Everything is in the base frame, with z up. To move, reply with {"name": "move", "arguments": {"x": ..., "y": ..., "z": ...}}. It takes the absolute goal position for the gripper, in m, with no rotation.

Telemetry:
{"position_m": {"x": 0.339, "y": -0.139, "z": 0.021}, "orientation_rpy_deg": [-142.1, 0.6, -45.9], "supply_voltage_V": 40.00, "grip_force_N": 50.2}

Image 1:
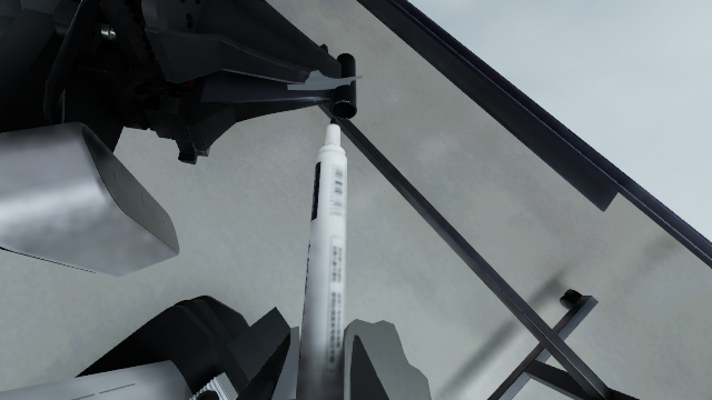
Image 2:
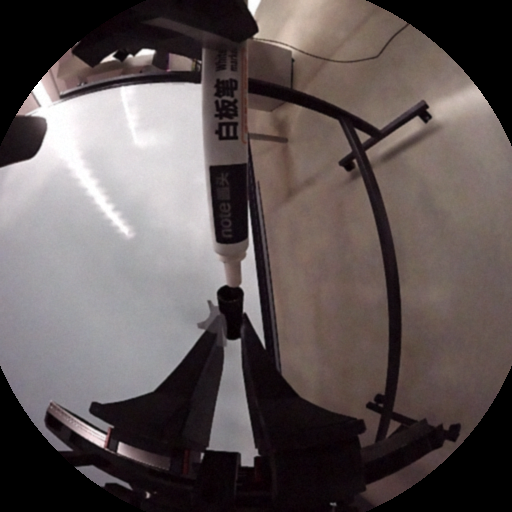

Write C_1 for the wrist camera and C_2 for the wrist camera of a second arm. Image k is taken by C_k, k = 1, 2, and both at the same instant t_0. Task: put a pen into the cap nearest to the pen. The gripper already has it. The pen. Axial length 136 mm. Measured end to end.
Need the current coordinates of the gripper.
{"x": 0.339, "y": -0.139, "z": 0.021}
